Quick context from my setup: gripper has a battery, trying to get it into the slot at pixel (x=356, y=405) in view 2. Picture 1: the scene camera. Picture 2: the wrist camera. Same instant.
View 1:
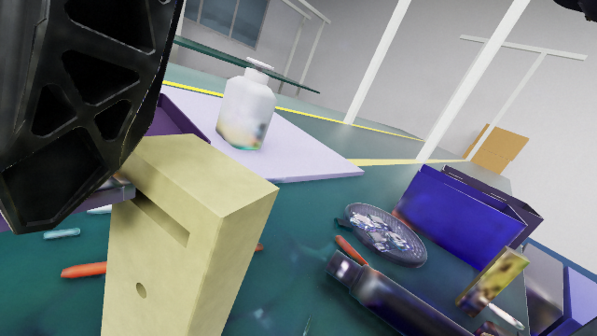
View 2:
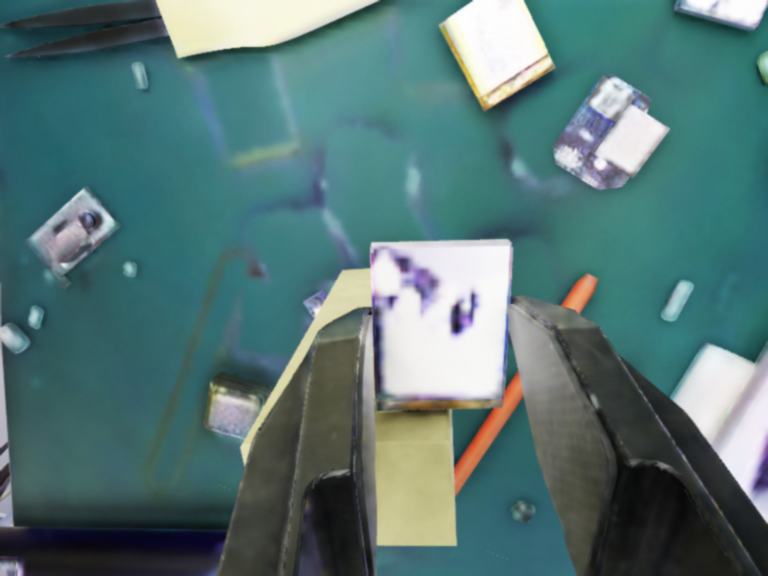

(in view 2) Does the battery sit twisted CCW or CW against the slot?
It sits twisted 7° CCW.

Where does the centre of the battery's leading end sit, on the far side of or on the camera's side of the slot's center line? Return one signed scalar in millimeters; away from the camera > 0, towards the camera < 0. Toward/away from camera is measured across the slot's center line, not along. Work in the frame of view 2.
-5.8

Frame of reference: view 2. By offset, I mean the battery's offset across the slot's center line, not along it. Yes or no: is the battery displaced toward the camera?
Yes

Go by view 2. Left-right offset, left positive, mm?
-18.2 mm

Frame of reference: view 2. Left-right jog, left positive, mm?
18.2 mm

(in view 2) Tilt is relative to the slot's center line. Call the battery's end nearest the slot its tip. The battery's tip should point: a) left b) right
b

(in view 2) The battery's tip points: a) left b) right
a
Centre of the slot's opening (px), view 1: (154, 212)
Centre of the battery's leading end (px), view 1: (112, 172)
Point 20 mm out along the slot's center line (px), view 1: (62, 245)
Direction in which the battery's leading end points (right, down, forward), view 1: [0.50, -0.17, 0.85]
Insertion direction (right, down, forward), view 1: [0.44, -0.18, 0.88]
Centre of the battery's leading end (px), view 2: (438, 405)
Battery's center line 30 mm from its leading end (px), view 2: (440, 272)
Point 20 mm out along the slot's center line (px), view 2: (345, 325)
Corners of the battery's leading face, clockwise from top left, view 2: (375, 401), (498, 398), (503, 409), (375, 412)
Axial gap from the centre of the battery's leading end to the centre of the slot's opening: 1.7 mm
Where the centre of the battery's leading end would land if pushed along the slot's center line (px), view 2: (438, 411)
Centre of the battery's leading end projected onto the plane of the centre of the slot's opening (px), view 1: (118, 171)

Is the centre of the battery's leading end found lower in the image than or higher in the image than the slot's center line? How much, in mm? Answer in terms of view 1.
Higher, 14.6 mm

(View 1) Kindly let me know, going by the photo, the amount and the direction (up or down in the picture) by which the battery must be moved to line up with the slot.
Down, 14.6 mm
